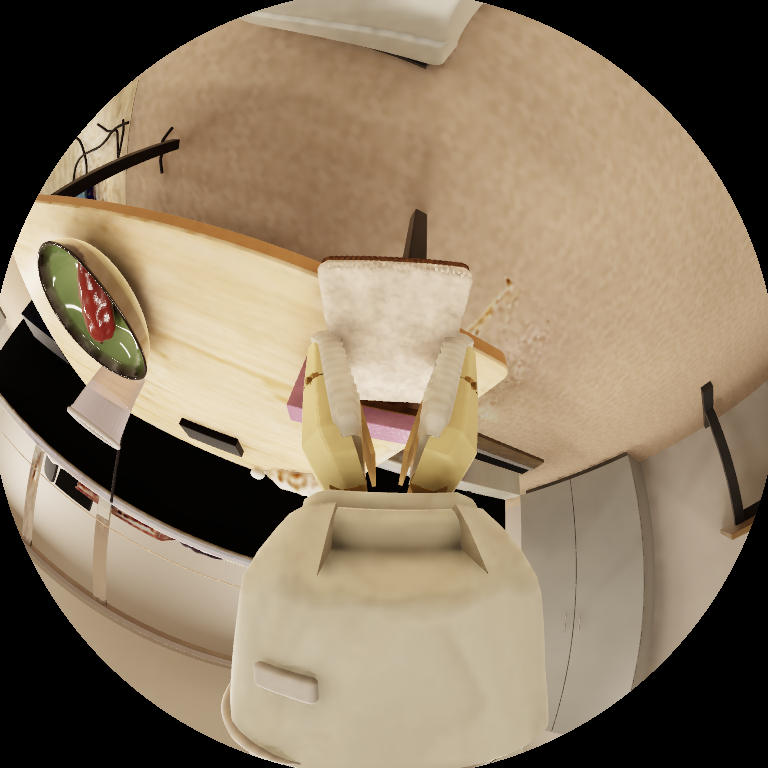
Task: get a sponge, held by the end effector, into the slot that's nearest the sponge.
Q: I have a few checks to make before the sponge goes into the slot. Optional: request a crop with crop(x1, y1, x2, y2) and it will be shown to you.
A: crop(250, 230, 510, 490)
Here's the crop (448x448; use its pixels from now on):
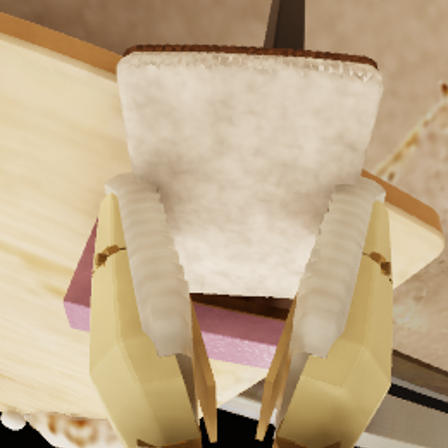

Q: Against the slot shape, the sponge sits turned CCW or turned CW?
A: CCW

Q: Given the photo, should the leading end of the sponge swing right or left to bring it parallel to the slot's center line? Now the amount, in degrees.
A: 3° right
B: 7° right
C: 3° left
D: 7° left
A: D

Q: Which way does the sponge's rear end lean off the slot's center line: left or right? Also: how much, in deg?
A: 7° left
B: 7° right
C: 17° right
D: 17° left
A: A

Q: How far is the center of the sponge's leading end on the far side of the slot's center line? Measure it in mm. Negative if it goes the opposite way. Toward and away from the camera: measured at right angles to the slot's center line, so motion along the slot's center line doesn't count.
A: 0

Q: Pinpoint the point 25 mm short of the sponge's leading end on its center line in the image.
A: (241, 247)

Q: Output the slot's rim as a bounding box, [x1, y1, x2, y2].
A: [150, 262, 318, 326]

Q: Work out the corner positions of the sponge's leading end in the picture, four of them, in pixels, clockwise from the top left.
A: (161, 268), (318, 275), (320, 301), (157, 294)

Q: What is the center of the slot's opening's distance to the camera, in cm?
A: 20.5 cm

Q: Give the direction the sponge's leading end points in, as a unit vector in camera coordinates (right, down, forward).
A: [-0.01, 0.60, 0.80]

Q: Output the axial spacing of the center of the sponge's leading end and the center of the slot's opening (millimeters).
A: 8 mm

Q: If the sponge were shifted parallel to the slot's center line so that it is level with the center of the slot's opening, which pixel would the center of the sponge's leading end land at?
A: (236, 294)
